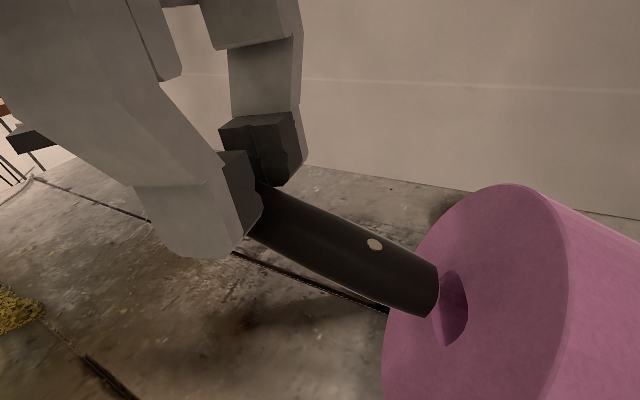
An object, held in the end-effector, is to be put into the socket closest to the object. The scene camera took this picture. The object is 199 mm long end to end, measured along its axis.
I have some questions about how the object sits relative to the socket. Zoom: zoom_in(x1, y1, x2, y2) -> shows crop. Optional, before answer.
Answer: zoom_in(200, 90, 510, 400)
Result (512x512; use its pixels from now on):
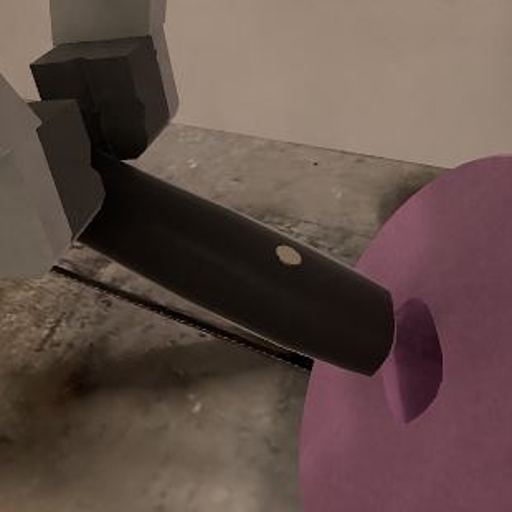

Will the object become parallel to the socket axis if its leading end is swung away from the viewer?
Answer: Yes

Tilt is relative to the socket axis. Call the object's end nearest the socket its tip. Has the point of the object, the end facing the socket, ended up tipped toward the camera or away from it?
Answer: Toward the camera

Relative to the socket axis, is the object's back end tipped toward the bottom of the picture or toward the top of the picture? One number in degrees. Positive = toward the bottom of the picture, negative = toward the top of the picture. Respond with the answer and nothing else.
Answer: -2

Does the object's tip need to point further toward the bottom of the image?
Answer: No

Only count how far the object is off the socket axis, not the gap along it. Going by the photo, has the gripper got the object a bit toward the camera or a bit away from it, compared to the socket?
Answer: A bit toward the camera, 2 mm.

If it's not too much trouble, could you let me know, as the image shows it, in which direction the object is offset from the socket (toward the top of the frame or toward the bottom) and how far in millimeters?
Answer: Toward the top of the frame, 1 mm
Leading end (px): x=387, y=338
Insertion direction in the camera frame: [0.90, 0.42, 0.09]
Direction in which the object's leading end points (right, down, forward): [0.90, 0.44, -0.06]
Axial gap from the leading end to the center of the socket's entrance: 5 mm
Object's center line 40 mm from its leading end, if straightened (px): x=148, y=230
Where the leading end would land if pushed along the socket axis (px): x=418, y=352
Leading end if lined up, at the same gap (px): x=378, y=342
